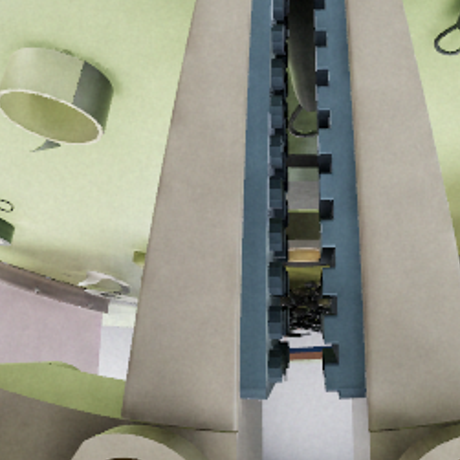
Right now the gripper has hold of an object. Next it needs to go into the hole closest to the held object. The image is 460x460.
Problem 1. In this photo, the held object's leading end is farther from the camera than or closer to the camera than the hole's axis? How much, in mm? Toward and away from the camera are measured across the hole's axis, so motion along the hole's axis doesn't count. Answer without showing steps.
6 mm farther
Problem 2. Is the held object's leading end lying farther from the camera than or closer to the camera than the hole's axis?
Farther
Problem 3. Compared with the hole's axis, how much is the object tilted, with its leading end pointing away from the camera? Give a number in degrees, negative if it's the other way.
6.3
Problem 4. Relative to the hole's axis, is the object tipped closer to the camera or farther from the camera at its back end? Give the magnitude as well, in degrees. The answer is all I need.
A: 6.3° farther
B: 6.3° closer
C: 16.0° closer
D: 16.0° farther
B
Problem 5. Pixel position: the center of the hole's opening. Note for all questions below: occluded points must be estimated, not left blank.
[302, 160]
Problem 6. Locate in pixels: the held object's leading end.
[305, 135]
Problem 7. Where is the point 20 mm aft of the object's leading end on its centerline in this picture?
[307, 106]
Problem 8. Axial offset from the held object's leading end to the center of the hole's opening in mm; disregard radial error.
3 mm
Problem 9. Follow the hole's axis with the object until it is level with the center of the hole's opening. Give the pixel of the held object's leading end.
[304, 139]
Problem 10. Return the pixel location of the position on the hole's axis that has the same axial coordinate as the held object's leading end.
[303, 157]
